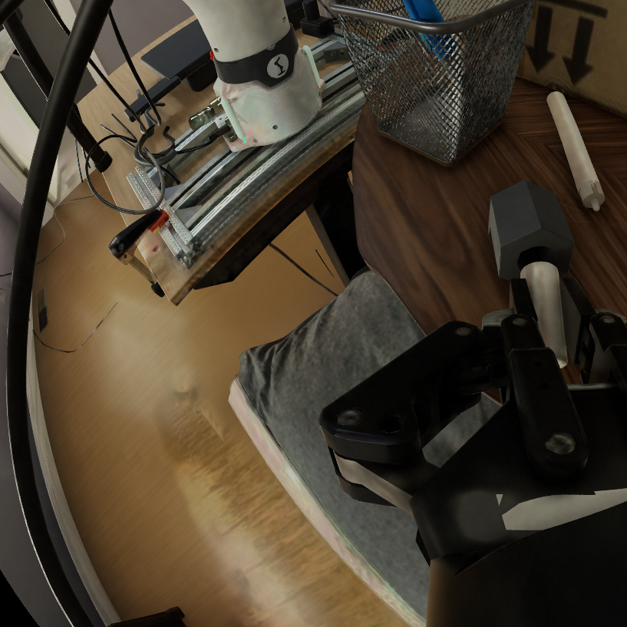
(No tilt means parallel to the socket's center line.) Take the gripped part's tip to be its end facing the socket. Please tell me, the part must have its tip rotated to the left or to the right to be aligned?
To the left.

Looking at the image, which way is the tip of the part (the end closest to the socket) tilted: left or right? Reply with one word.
right

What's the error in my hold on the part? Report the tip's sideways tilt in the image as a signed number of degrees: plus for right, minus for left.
8°

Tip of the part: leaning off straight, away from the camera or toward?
Toward
